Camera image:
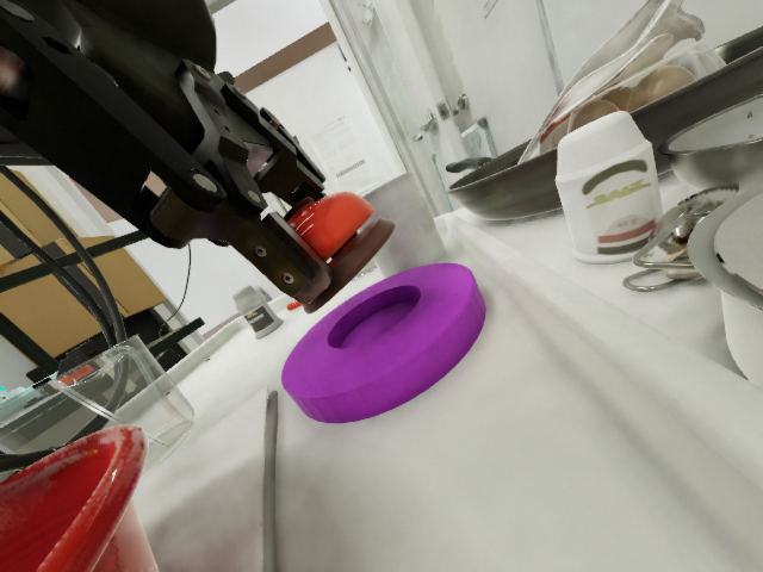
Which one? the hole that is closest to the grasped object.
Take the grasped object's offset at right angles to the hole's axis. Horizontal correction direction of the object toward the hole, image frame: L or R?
L

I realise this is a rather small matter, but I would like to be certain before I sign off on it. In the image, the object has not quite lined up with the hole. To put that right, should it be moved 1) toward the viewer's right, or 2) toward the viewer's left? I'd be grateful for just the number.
2

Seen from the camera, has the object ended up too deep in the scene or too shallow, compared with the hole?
Too shallow

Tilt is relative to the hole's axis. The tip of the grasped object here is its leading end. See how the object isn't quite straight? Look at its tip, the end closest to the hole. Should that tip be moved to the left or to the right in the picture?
Left

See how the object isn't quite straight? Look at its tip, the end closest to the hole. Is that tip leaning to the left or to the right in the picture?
Right

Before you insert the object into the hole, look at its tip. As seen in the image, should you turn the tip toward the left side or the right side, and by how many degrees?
The left side, 16 degrees
